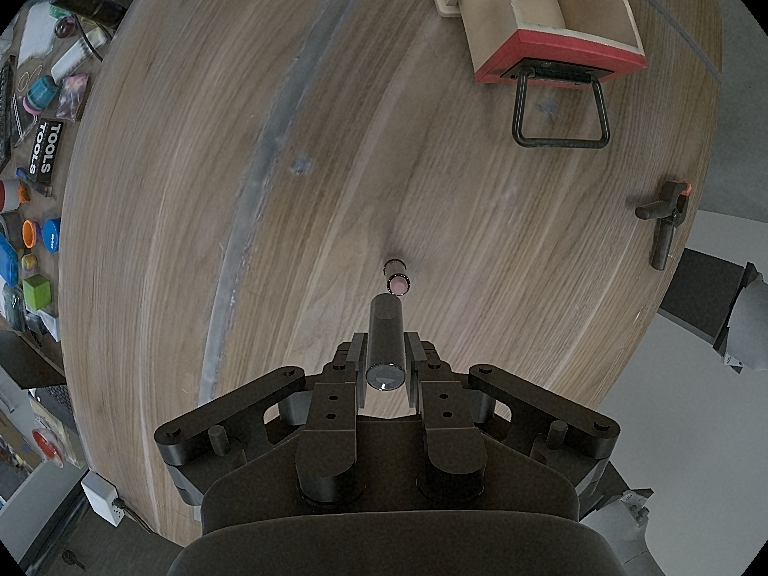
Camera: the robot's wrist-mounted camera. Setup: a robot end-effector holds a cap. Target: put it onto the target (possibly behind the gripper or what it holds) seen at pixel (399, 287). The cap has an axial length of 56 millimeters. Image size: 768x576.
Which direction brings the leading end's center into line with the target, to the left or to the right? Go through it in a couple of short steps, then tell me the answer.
Leading end at (386, 306), target at (399, 287)
Gap along the axis ≈ 25.2 mm
Pushed straight on, it lands at (384, 293)
Its miss has a component of 15.2 px to the left
Scale that way ≈ 1.53 px/mm
Offset = 15.2 / 1.53 = 9.9 mm
Answer: Right

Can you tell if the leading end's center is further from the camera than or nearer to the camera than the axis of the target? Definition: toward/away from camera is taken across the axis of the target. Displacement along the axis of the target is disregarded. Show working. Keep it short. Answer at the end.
Leading end at (386, 306), target at (399, 287)
Gap along the axis ≈ 25.2 mm
Pushed straight on, it lands at (384, 293)
Its miss has a component of 2.6 px further from the camera
Scale that way ≈ 1.46 px/mm
Offset = 2.6 / 1.46 = 1.8 mm
Answer: Further

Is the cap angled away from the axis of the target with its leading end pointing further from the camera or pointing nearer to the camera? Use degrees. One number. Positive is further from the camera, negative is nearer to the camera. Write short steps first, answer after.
If it were straight, the cap would be seen about 21° from end-on
It's seen about 34° from end-on
Its rear end leans 34 - 21 = 13° further from the camera, so its leading end points nearer to the camera
Answer: -13

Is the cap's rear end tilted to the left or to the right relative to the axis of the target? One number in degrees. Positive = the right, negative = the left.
-4

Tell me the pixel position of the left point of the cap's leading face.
(370, 308)

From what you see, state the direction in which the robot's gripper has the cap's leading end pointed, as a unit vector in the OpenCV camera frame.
[0.01, -0.51, 0.86]

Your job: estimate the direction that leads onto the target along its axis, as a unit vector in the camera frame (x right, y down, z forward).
[-0.03, -0.30, 0.96]

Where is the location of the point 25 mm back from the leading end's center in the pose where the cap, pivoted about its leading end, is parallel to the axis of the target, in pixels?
(387, 324)
